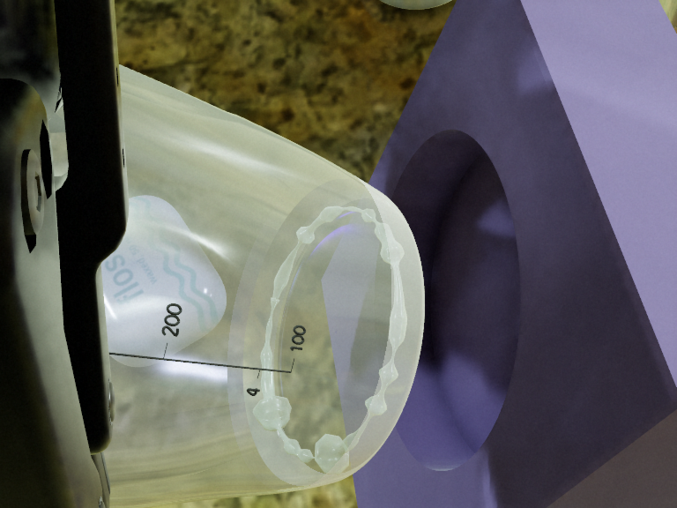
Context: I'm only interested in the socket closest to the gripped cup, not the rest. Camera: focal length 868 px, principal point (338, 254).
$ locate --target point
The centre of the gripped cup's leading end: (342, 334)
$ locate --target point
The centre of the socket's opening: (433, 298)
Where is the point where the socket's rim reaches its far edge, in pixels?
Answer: (373, 300)
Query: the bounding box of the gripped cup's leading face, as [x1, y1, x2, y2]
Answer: [274, 197, 430, 479]
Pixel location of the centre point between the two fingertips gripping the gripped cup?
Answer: (62, 323)
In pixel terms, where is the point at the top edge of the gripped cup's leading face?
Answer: (362, 197)
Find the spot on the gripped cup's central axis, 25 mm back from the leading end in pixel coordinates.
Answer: (244, 316)
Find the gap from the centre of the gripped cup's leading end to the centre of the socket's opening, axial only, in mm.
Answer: 16
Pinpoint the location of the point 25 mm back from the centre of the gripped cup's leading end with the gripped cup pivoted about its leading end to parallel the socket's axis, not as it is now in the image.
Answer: (234, 332)
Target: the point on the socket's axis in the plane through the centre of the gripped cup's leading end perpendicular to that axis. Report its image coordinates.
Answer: (364, 296)
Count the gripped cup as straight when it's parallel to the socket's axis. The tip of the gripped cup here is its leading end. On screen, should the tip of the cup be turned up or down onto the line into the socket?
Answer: up
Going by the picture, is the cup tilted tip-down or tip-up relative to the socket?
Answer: tip-down
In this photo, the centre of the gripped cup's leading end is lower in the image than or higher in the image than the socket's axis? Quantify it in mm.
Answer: 8 mm lower
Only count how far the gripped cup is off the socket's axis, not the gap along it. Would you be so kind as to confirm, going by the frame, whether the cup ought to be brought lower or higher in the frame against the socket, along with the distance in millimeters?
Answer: Higher, 8 mm
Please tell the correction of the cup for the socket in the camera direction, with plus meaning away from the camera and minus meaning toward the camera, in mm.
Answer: -14 mm
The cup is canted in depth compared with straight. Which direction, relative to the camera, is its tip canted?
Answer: Away from the camera
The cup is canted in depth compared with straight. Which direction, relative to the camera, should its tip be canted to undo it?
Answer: Toward the camera
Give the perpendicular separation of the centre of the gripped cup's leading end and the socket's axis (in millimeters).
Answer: 16
